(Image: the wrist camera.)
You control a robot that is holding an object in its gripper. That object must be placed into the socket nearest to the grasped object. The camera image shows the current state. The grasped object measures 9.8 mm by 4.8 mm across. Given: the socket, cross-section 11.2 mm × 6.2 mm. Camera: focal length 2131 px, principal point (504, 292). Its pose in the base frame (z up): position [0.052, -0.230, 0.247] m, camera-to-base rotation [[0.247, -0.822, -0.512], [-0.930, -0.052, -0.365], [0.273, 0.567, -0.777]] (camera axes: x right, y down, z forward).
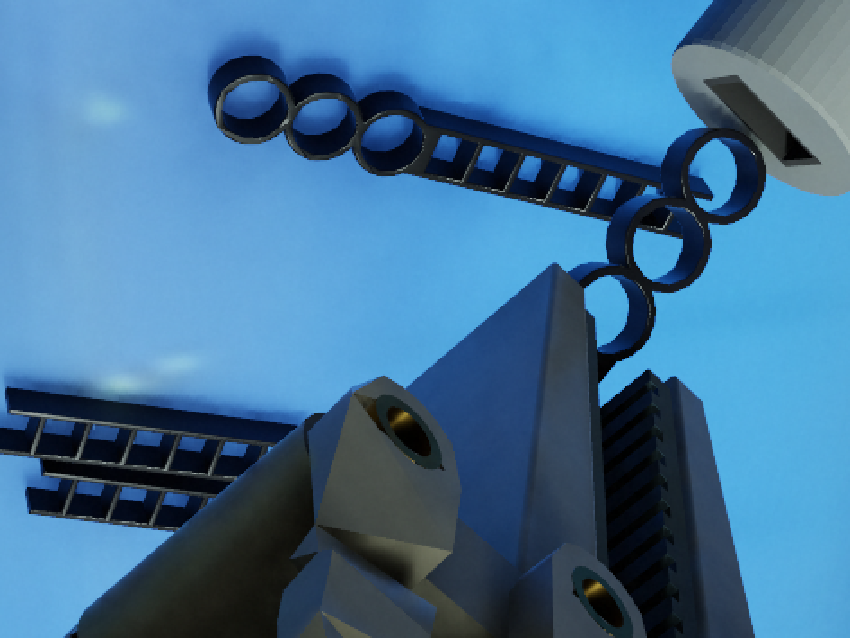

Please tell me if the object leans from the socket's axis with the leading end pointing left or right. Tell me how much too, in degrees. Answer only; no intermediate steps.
Right, 1°
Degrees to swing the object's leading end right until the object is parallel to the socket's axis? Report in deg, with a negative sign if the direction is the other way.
-1
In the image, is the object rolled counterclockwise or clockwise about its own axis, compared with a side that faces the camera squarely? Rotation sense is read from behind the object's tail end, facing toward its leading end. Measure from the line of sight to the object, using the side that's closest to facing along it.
Clockwise
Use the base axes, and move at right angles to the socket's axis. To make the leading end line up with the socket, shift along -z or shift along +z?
+z
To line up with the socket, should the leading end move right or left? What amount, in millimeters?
0 mm
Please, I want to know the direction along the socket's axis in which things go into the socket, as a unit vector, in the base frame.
[0.65, -0.61, -0.45]
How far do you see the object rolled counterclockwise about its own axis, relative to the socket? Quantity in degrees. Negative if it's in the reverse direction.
-2
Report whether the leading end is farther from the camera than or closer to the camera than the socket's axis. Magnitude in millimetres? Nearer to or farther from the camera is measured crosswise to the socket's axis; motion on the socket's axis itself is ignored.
Farther, 5 mm
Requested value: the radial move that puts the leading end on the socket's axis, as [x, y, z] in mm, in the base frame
[3.4, 0.9, 3.5]
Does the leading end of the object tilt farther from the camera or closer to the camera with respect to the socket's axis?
Closer
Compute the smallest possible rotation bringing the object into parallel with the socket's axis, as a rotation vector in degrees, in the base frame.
[2, 3, -2]
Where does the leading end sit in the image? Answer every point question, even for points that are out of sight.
(742, 139)
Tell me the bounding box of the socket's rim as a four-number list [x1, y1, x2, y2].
[710, 81, 814, 160]
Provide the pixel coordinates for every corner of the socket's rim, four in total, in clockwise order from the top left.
(710, 86), (740, 81), (814, 158), (782, 160)
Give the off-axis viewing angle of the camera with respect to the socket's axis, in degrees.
68°
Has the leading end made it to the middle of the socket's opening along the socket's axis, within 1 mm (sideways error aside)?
Yes
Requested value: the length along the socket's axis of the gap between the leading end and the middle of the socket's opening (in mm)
1 mm
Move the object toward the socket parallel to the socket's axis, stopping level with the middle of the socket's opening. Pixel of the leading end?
(747, 133)
